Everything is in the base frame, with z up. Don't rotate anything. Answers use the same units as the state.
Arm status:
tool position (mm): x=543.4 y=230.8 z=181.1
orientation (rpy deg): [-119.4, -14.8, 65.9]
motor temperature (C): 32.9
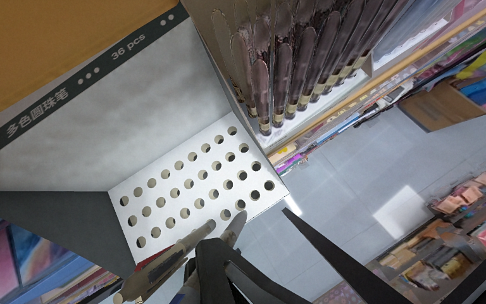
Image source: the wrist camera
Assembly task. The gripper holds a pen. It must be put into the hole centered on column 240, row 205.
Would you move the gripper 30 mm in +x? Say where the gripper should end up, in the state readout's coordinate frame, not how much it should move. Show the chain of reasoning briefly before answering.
Now at x=543.4 y=230.8 z=181.1
Move by x=30.0 y=0.0 z=0.0
x: 543.4 + 30.0 = 573.4
y: 230.8 + 0.0 = 230.8
z: 181.1 + 0.0 = 181.1
=> x=573.4 y=230.8 z=181.1
